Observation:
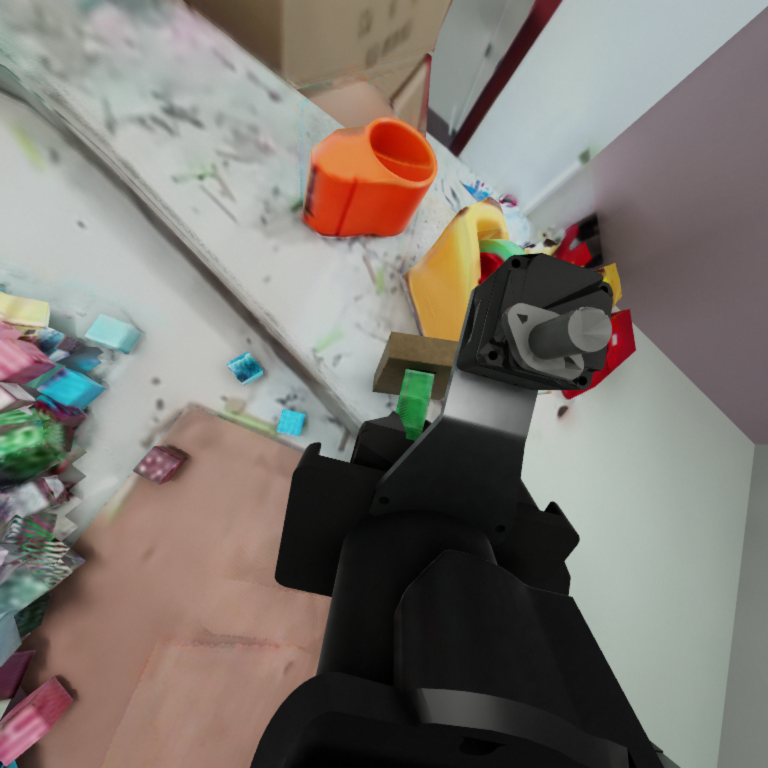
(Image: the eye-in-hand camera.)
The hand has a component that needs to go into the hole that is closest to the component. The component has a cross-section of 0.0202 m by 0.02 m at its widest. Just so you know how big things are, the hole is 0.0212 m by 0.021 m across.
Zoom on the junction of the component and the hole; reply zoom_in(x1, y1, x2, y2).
zoom_in(370, 350, 490, 470)
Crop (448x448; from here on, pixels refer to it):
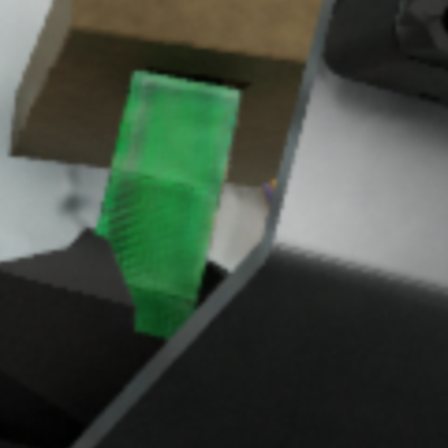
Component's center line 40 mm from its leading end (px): (143, 296)
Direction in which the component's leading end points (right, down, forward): [0.24, -0.94, 0.23]
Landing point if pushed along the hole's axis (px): (189, 76)
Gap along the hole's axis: 3.8 mm
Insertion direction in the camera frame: [0.10, -0.97, 0.23]
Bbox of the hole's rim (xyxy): [124, 67, 252, 108]
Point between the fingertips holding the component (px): (138, 273)
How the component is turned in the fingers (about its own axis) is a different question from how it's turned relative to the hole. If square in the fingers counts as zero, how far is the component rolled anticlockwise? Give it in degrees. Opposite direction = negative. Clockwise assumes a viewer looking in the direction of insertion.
16
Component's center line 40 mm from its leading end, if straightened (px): (173, 301)
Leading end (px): (188, 95)
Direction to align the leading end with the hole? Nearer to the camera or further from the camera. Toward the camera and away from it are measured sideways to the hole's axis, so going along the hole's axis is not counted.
Further
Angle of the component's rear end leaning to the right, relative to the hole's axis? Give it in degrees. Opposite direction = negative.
-8
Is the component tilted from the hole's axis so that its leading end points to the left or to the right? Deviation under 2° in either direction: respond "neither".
Right
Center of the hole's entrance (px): (185, 89)
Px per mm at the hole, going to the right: 4.9
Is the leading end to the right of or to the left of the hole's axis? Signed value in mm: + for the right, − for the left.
0.5
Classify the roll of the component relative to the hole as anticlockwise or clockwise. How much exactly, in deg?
Anticlockwise, 16°
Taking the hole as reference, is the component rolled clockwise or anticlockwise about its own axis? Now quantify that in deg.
Anticlockwise, 16°
